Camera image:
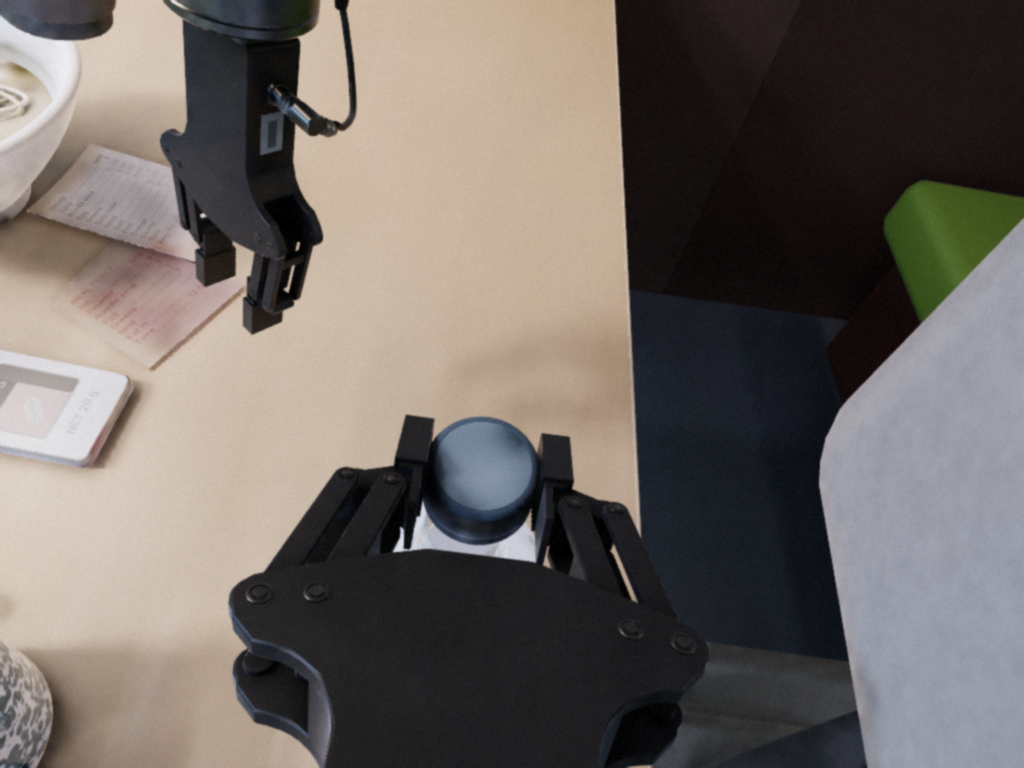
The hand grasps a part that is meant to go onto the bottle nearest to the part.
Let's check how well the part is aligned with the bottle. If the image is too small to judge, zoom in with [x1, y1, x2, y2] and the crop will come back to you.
[330, 390, 560, 620]
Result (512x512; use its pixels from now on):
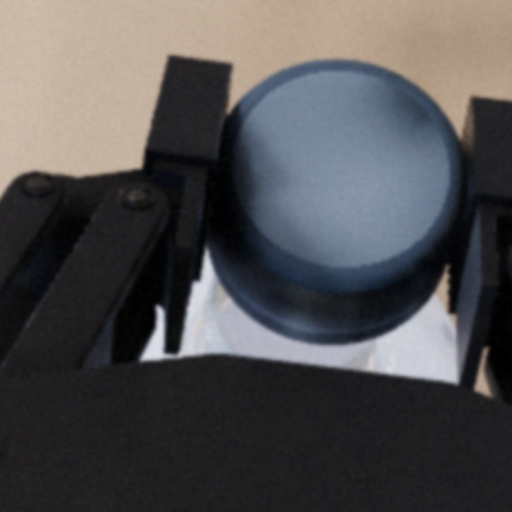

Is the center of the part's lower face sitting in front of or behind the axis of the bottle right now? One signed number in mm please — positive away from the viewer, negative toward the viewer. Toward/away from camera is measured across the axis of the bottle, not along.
-3.3

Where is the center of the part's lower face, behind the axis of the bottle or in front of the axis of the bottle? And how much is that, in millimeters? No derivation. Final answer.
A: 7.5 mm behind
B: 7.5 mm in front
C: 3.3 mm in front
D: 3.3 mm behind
C

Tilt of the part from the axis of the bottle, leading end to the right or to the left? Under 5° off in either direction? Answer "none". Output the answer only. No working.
none

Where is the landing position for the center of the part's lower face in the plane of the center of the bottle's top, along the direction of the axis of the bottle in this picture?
(304, 325)

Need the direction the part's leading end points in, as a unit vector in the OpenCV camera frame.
[-0.12, 0.54, 0.83]

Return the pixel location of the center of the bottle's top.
(295, 300)

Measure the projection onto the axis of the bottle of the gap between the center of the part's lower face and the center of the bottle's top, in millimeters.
30.7

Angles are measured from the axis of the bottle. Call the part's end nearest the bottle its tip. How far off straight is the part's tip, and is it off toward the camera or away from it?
2°, away from the camera

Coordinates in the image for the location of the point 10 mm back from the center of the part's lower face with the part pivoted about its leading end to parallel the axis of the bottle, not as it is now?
(338, 192)
